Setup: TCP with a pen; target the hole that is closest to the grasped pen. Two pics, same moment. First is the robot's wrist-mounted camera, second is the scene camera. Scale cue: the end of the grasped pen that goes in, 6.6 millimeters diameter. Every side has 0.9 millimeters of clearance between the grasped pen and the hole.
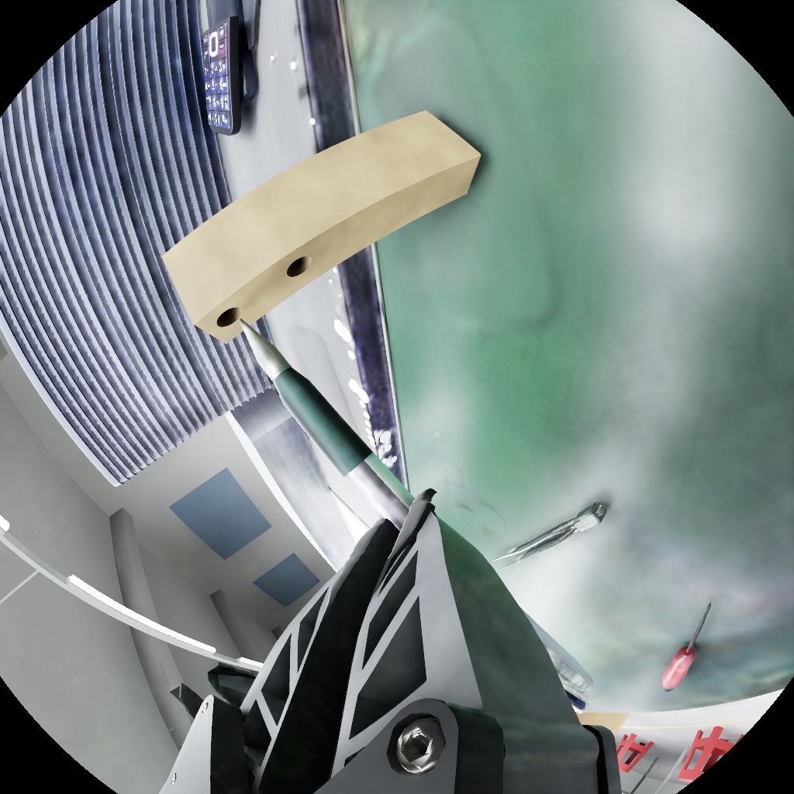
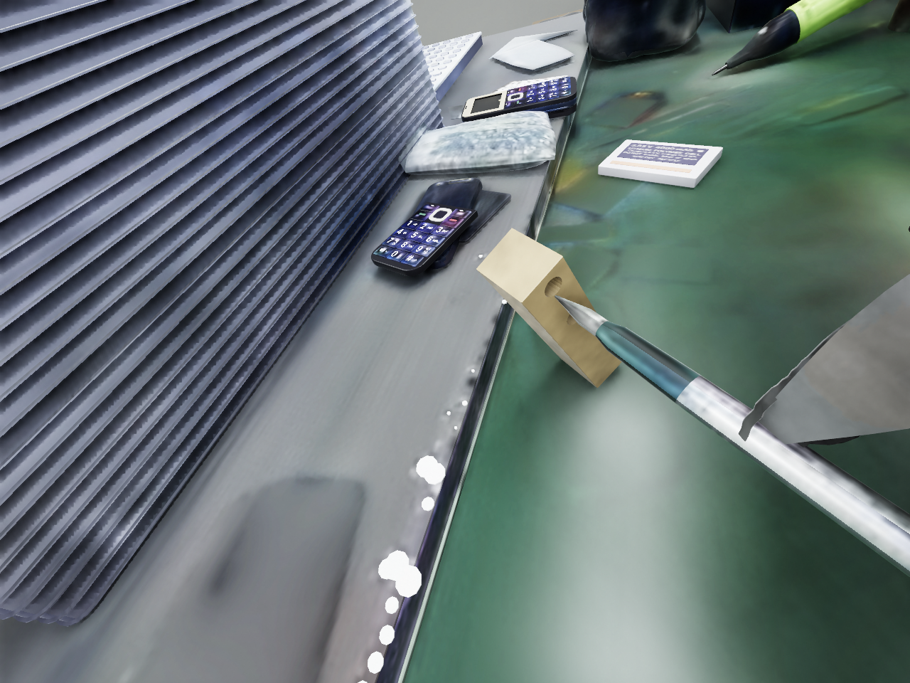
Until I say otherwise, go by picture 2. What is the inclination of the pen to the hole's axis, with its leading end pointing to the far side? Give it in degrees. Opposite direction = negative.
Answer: -5
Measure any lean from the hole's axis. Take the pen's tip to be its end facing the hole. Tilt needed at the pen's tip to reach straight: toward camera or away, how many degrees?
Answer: Away, 5°
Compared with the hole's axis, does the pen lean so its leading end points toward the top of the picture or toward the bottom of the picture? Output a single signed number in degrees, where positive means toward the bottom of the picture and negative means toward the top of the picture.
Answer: -1
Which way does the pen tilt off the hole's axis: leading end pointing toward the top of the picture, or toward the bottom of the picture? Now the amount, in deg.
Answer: 1° up
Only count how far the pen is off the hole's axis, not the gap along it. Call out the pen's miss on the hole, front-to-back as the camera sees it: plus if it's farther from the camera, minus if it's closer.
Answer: +1.7 mm
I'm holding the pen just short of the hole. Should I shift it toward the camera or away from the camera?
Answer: I should shift it toward the camera.
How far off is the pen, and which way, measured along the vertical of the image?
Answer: 2.3 mm toward the bottom
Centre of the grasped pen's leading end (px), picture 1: (240, 319)
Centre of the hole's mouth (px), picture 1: (229, 317)
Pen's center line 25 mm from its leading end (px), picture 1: (288, 382)
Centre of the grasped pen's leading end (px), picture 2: (555, 296)
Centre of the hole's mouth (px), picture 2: (553, 287)
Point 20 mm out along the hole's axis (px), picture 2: (593, 313)
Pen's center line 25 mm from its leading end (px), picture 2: (608, 333)
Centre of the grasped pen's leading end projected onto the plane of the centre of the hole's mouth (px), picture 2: (551, 293)
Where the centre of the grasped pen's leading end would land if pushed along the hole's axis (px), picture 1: (237, 314)
